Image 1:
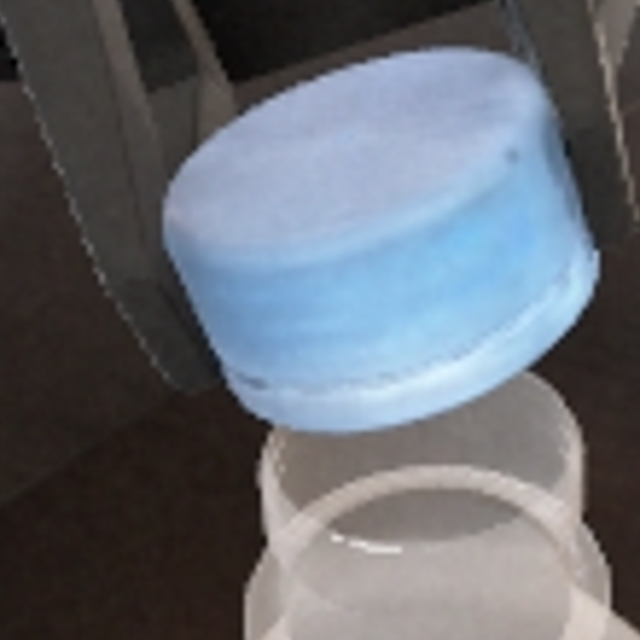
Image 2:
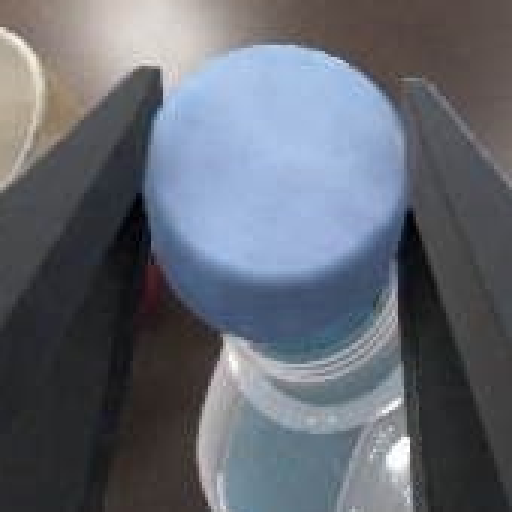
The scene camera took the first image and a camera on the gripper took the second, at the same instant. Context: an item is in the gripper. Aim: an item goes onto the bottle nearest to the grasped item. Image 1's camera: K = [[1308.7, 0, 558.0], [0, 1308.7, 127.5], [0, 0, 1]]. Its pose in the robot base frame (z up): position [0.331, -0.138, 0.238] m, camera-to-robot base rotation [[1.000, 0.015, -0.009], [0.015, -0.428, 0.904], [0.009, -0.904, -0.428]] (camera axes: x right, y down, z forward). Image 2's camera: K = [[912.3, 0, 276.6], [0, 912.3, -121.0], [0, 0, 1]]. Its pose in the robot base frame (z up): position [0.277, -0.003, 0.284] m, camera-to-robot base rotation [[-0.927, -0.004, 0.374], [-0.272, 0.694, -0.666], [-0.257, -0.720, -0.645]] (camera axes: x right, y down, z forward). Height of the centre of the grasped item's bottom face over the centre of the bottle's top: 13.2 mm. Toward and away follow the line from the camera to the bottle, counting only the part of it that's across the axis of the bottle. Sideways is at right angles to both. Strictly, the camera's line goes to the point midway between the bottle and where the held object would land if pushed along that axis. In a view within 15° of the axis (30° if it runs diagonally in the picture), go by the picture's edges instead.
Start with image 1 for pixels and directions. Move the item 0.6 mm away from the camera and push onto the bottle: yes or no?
No. That move goes the wrong way. Swing the item's upper end 16 degrees right, pivoting on its leading end. Shift the item 0.6 mm toward the camera. Then slide it straight on.
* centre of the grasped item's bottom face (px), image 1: (414, 304)
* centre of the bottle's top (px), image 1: (422, 441)
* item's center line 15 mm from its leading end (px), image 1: (353, 143)
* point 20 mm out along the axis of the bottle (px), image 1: (413, 233)
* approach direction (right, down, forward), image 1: [-0.01, 0.90, 0.43]
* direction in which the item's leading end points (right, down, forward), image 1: [0.26, 0.86, 0.43]
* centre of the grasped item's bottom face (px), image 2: (275, 214)
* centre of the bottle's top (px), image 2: (300, 257)
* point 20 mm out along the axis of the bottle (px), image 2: (260, 182)
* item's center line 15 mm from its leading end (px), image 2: (276, 154)
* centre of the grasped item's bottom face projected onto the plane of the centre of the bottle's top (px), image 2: (301, 262)
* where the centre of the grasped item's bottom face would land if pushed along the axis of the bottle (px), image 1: (420, 437)

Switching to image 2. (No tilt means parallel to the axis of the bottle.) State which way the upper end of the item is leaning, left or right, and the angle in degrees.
Right, 13 degrees

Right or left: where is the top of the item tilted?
right
